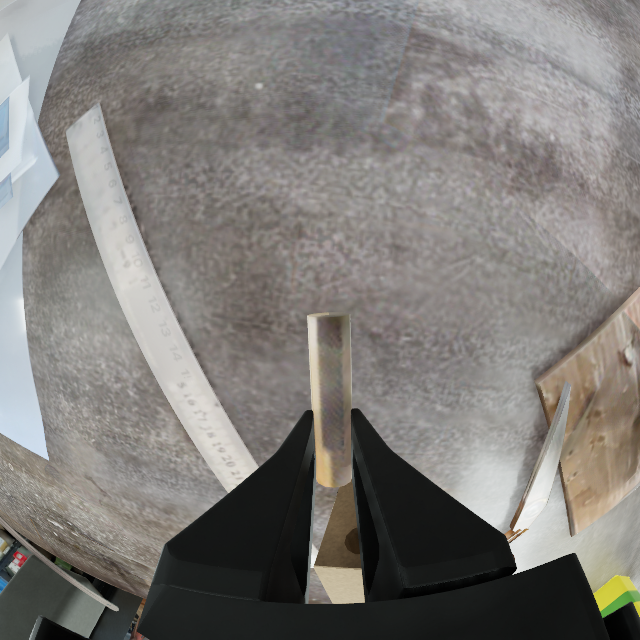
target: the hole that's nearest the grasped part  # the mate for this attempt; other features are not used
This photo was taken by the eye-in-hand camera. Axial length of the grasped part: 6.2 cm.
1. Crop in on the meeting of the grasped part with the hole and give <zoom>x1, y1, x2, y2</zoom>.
<zoom>210, 300, 500, 590</zoom>
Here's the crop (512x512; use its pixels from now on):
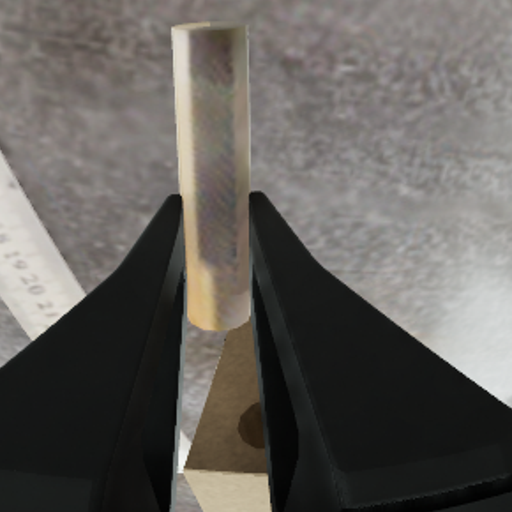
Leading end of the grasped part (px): (219, 312)
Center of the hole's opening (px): (272, 422)
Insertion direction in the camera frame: [0.23, 0.95, 0.22]
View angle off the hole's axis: 38 deg
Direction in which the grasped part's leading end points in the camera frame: [0.05, 0.99, 0.13]
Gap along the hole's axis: 32.3 mm
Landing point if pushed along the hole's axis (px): (246, 402)
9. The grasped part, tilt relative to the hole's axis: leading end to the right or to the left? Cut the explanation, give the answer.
Left
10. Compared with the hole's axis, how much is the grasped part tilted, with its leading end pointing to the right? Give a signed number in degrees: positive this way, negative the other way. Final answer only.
-11
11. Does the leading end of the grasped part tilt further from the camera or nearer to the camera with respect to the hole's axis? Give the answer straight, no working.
Nearer
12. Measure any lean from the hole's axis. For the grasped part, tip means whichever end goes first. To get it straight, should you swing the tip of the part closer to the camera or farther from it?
farther
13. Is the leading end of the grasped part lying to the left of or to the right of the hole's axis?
Left
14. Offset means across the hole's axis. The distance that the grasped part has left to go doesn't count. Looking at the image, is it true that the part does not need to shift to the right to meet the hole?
No
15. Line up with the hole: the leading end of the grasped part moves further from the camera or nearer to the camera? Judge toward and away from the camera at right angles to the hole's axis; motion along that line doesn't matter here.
Nearer
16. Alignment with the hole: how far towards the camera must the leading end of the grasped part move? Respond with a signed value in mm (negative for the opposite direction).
8.8
